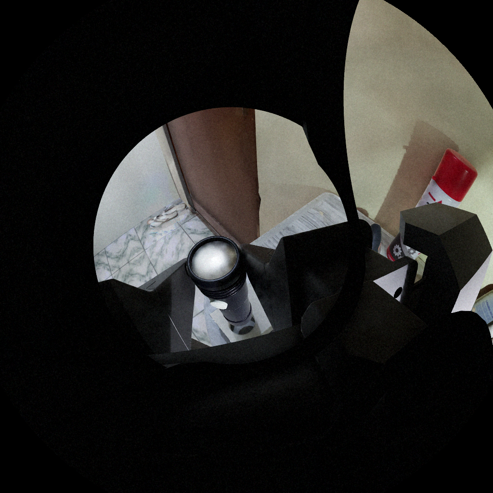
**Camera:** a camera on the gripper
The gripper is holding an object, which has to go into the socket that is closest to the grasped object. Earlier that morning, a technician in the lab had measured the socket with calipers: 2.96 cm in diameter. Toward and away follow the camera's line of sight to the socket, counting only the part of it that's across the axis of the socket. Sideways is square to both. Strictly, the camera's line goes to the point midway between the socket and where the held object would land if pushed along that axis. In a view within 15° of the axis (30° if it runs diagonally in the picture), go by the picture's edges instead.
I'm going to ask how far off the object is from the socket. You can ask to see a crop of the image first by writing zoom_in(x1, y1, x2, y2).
zoom_in(180, 250, 280, 350)
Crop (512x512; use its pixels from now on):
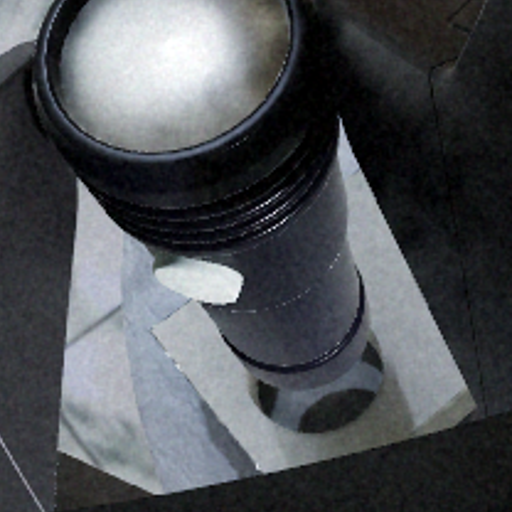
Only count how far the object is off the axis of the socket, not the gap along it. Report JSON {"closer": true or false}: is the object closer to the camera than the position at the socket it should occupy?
{"closer": false}
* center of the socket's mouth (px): [313, 365]
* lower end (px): [299, 322]
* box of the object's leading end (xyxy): [229, 257, 370, 391]
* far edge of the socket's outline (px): [286, 306]
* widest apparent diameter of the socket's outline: 140 px
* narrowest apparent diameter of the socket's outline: 132 px
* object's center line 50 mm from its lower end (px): [255, 232]
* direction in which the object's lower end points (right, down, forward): [0.09, 0.58, 0.81]
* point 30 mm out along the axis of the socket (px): [295, 328]
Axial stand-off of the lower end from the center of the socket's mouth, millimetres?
Can't tell exactly from nearly end-on: roughly 10 to 32 mm. A look from the side would help.
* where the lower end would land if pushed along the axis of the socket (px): [311, 348]
